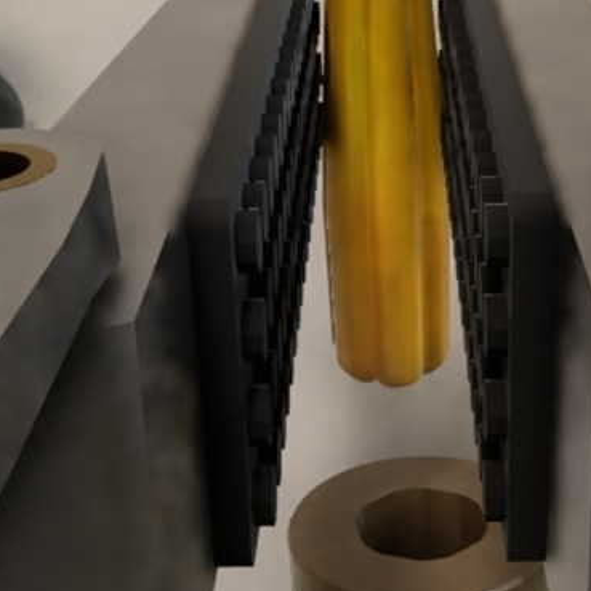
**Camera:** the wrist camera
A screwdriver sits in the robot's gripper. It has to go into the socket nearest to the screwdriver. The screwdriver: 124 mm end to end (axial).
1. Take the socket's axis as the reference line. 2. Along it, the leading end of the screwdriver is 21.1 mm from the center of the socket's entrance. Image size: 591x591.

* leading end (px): (391, 358)
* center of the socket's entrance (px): (421, 522)
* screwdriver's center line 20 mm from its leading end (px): (385, 211)
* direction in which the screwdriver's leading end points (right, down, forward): [0.03, 0.77, 0.64]
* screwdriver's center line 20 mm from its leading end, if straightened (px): (385, 183)
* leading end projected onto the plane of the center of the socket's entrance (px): (396, 524)
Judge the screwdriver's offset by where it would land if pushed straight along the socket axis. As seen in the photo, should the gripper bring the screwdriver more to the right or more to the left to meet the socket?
It should bring it more to the right.
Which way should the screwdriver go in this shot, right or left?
It should go right.
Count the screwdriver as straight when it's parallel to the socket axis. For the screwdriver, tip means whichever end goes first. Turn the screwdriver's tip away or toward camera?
toward
